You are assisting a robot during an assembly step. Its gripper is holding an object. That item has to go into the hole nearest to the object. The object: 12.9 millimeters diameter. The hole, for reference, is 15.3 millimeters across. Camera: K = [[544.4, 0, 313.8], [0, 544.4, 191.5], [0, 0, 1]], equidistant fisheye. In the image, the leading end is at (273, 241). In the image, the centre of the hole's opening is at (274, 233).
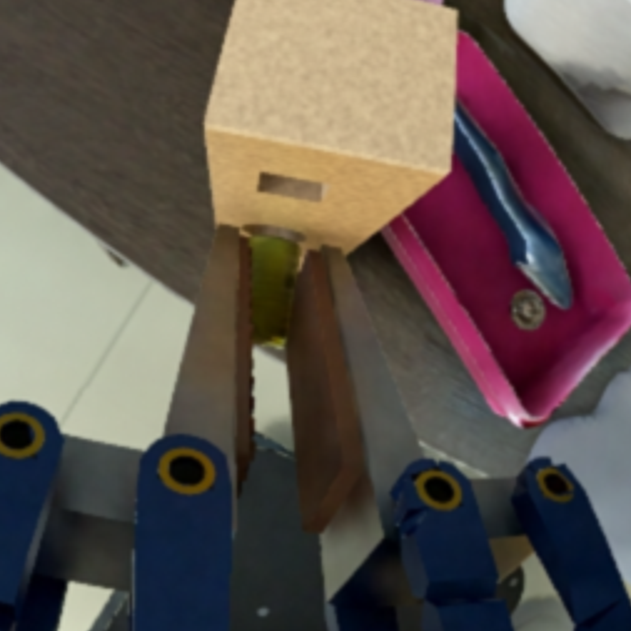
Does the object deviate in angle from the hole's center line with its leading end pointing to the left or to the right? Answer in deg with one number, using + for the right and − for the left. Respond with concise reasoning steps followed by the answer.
Leading end at (273, 241)
20 mm back along its center line: (258, 331)
If it were straight, that would be at (258, 331)
The difference has a component of 0.1 px to the right
At about 4.7 px/mm, that's 0.1 / 4.7 = 0.0 mm
Its rear end leans asin(0.0 / 20) = 0° that way
=> 0
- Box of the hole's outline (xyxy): [240, 224, 308, 242]
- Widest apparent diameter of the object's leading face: 58 px
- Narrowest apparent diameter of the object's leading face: 12 px
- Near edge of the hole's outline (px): (275, 226)
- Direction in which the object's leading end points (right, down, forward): [0.14, -0.94, 0.30]
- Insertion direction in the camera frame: [0.15, -0.95, 0.29]
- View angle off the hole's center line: 78 degrees
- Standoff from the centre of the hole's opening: 2.1 mm
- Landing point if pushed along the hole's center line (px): (275, 231)
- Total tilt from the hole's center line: 1 degree
